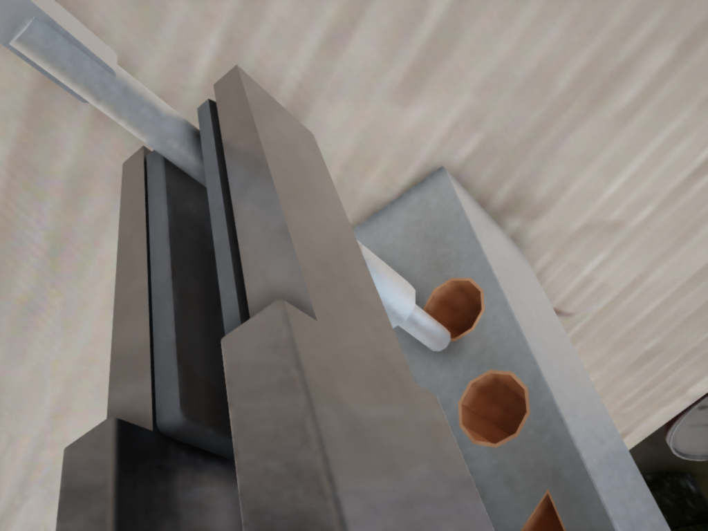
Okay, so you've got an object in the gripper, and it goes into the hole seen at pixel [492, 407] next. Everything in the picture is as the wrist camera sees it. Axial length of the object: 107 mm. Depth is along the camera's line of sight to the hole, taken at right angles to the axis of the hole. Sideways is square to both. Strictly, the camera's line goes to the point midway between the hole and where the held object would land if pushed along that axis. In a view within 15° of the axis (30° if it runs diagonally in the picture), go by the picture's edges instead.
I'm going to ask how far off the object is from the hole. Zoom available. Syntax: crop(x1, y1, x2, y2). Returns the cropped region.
crop(330, 240, 580, 490)
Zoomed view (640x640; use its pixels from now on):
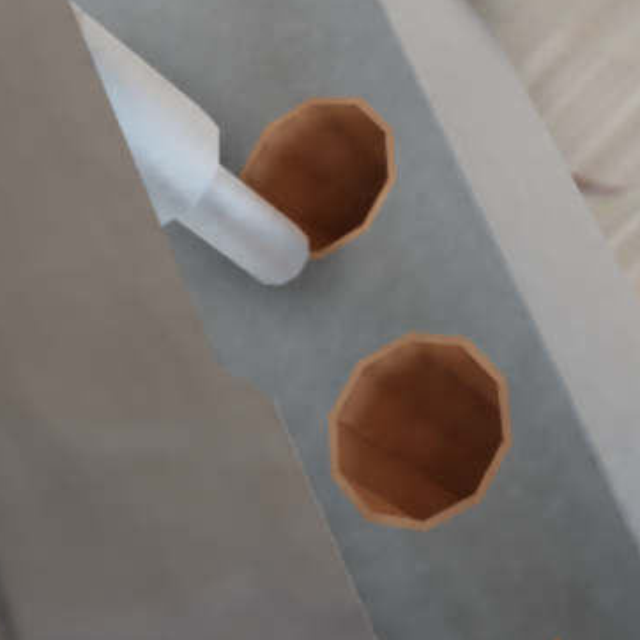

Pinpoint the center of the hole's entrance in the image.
(416, 428)

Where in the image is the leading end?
(280, 254)

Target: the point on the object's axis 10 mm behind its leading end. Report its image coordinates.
(205, 196)

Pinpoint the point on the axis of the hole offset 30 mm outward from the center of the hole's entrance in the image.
(175, 261)

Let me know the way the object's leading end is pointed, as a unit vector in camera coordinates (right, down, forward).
[0.59, 0.46, 0.66]

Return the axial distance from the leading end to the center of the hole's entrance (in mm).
7

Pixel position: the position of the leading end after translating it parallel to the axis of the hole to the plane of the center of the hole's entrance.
(327, 290)

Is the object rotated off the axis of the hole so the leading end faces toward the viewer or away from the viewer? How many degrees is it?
0.4 degrees toward

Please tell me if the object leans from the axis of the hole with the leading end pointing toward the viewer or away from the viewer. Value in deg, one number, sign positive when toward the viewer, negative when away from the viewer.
+0.4

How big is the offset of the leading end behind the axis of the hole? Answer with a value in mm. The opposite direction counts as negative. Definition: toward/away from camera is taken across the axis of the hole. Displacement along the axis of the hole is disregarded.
+13

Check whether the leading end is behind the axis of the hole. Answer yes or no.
yes
